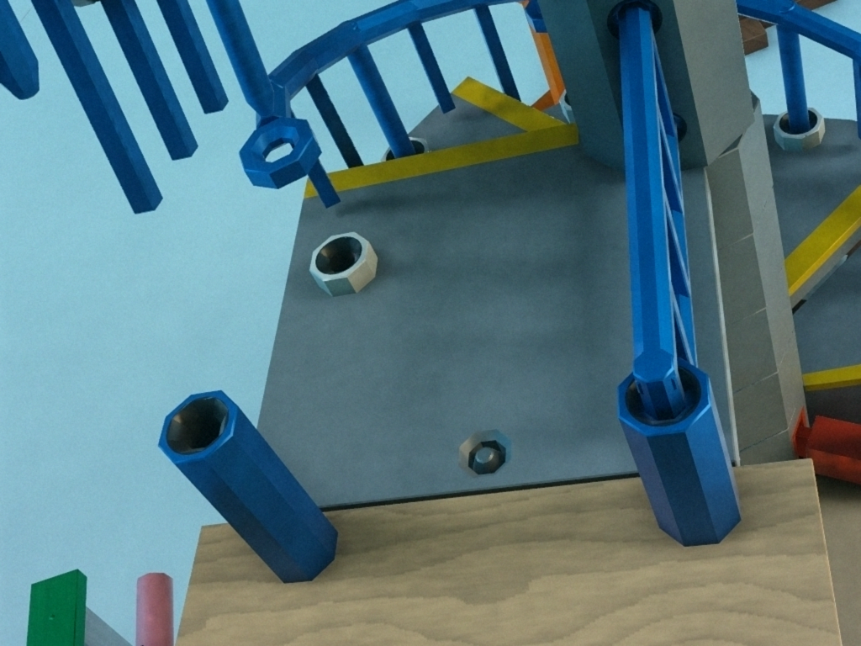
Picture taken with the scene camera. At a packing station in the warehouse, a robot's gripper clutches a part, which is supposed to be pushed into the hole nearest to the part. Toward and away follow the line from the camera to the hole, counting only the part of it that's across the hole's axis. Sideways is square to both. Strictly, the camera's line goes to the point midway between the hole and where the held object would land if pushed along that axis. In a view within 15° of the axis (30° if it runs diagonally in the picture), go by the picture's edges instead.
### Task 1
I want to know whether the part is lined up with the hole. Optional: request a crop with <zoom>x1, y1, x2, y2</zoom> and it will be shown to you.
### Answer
<zoom>70, 0, 350, 280</zoom>
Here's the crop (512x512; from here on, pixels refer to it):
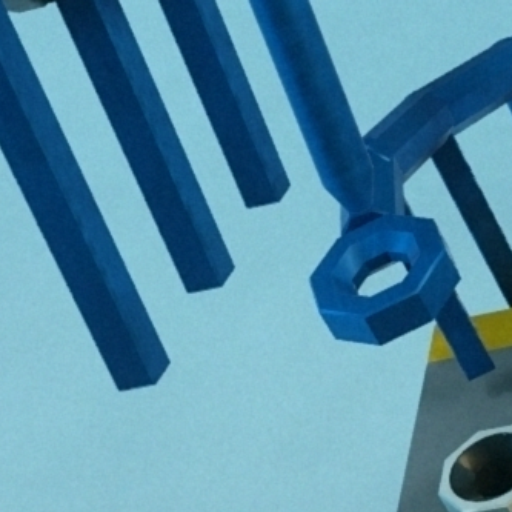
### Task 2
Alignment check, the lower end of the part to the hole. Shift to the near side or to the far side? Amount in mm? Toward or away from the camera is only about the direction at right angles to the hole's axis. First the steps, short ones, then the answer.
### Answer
Bottom at (360, 208), hole at (376, 263)
Gap along the axis ≈ 6.9 mm
Pushed straight in, it lands at (386, 254)
Its miss has a component of 3.1 px to the far side
Scale that way ≈ 5.13 px/mm
Offset = 3.1 / 5.13 = 0.6 mm
=> 0.6 mm to the near side
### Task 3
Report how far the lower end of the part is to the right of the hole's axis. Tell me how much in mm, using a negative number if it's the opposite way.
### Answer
1.6
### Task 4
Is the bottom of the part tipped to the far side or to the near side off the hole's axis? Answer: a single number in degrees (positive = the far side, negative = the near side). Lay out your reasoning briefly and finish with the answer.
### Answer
If it were straight, the part would be seen about 57° from end-on
It's seen about 70° from end-on
Its rear end leans 70 - 57 = 13° to the far side, so its bottom points to the near side
=> -13
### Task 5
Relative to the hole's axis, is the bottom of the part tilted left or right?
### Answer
left
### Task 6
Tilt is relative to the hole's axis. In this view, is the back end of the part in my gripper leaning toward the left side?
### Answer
No
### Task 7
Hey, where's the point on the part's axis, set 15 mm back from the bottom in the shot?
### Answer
(311, 83)
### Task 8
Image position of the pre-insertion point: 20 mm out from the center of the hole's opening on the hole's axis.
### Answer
(297, 127)
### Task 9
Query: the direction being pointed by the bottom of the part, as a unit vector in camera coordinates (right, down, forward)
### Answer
[0.28, 0.80, 0.53]
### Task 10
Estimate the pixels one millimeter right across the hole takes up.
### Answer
8.8
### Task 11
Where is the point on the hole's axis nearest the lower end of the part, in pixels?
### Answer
(349, 218)
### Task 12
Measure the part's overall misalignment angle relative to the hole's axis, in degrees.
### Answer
15
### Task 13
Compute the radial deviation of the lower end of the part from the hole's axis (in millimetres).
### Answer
1.7
